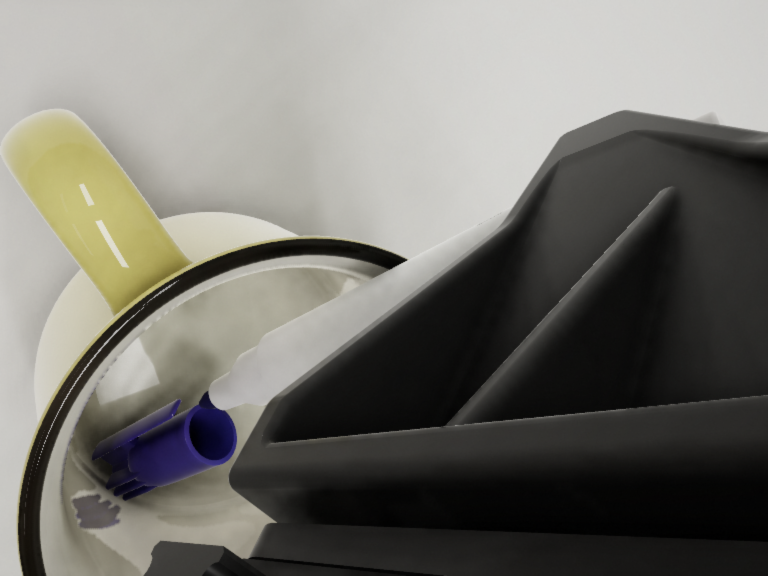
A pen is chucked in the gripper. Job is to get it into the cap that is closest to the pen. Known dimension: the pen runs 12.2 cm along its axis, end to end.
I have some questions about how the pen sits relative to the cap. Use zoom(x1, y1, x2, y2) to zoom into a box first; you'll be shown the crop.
zoom(90, 290, 320, 520)
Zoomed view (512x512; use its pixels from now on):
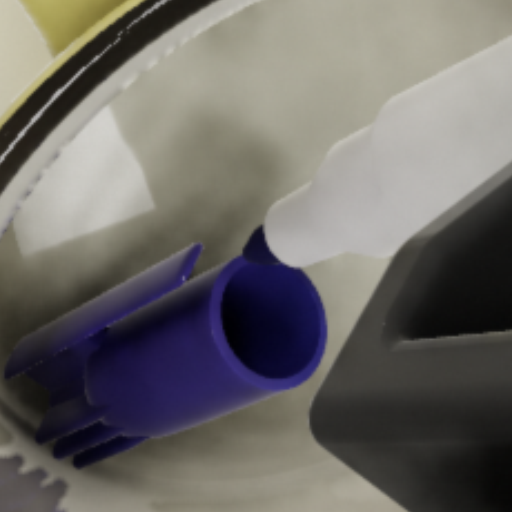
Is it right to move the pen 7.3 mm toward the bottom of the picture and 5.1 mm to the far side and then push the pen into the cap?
Yes. It's already straight, so go ahead.
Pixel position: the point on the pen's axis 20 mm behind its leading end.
[373, 194]
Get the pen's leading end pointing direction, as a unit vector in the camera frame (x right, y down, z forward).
[-0.76, 0.38, 0.53]
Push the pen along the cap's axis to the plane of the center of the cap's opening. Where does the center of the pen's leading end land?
[209, 273]
